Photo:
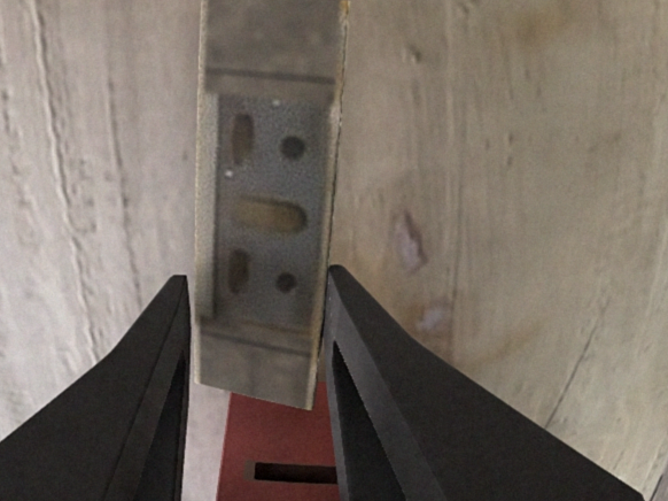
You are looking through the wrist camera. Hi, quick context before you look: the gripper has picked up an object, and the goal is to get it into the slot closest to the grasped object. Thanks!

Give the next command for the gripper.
Twist the object 16° anticlockwise, as seen from its rear end. Shift the object 17 mm to the right and 7 mm nearer to the camera. Then guide it straight in.

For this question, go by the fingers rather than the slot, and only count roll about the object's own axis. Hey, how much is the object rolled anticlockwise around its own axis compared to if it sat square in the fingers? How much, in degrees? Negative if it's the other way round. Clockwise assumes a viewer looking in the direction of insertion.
-20

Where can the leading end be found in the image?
(253, 393)

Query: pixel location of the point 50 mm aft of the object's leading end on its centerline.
(265, 172)

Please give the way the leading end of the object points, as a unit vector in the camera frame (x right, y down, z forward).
[-0.05, 0.97, 0.26]

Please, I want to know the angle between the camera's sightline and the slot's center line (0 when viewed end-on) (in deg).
45°

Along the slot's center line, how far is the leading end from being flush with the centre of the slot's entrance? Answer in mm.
16 mm

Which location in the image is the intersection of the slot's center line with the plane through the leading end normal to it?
(331, 423)

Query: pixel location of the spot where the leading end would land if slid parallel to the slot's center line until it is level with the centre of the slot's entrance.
(249, 444)

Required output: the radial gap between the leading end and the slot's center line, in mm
18 mm

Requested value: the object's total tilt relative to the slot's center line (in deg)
2°
